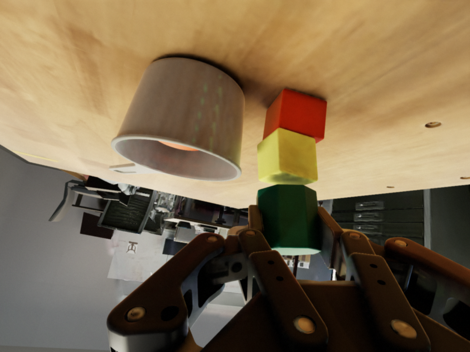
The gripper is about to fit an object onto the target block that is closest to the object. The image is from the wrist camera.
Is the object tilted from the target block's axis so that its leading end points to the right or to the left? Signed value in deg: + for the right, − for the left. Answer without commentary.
-9.6
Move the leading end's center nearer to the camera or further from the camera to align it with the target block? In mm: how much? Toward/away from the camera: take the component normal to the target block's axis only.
Can't tell exactly from this view: probably between 3.0 mm nearer and 9.0 mm further. I'd look again from closer, or from another side.
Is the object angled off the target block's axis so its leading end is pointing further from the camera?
yes
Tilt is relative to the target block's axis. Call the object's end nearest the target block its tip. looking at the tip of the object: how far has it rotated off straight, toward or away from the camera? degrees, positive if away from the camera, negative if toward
+7.6°
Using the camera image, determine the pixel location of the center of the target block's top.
[286, 181]
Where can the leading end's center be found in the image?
[284, 194]
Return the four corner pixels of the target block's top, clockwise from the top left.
[257, 181], [279, 172], [318, 182], [291, 189]
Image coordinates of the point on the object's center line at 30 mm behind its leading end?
[287, 239]
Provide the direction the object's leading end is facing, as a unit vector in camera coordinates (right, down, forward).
[0.02, -0.92, 0.40]
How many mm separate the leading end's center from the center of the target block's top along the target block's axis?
8.8 mm
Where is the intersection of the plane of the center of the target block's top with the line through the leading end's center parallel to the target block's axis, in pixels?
[286, 181]
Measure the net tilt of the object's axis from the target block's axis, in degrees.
12.3°
